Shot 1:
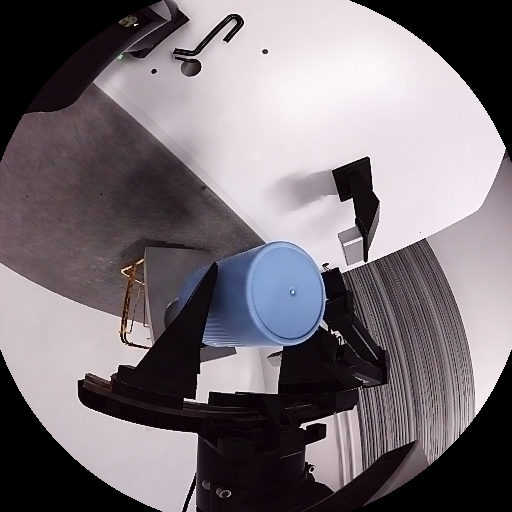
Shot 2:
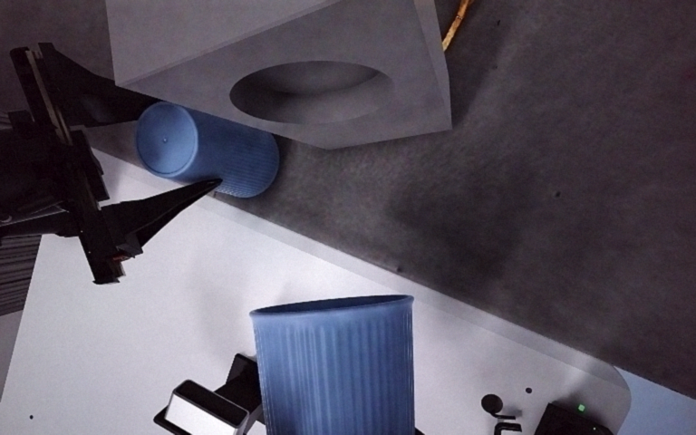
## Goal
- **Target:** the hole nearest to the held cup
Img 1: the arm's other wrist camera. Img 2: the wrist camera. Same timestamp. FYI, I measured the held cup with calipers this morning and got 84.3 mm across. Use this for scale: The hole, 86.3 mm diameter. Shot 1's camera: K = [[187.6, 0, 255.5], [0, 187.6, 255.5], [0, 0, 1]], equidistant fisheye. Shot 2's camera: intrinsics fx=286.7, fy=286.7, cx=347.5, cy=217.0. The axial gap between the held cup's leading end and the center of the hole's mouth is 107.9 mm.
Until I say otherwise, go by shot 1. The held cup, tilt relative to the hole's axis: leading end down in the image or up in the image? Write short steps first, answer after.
Leading end at [220, 305]
50 mm back along its center line: [242, 301]
If it were straight, that would be at [245, 285]
The difference has a component of 15.1 px down in the image
At about 1.13 px/mm, that's 15.1 / 1.13 = 13.4 mm
Its tail end leans asin(13.4 / 50) = 16° that way, so its leading end points up in the image
=> up
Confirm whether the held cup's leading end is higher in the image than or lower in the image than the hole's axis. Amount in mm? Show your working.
Leading end at [220, 305], hole at [192, 321]
Gap along the axis ≈ 107.9 mm
Pushed straight in, it lands at [190, 326]
Its miss has a component of 5.4 px down in the image
Scale that way ≈ 0.63 px/mm
Offset = 5.4 / 0.63 = 8.6 mm
=> 8.6 mm lower
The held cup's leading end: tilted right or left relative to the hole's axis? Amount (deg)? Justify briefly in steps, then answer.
Leading end at [220, 305]
50 mm back along its center line: [242, 301]
If it were straight, that would be at [245, 285]
The difference has a component of 1.4 px left
At about 1.14 px/mm, that's 1.4 / 1.14 = 1.2 mm
Its tail end leans asin(1.2 / 50) = 1° that way, so its leading end points right
=> 1° right
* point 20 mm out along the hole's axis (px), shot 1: [196, 318]
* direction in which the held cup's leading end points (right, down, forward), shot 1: [-0.52, 0.29, 0.80]
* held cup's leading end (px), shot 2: [332, 302]
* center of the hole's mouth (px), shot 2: [315, 100]
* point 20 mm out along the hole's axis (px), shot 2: [318, 138]
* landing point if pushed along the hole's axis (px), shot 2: [315, 94]
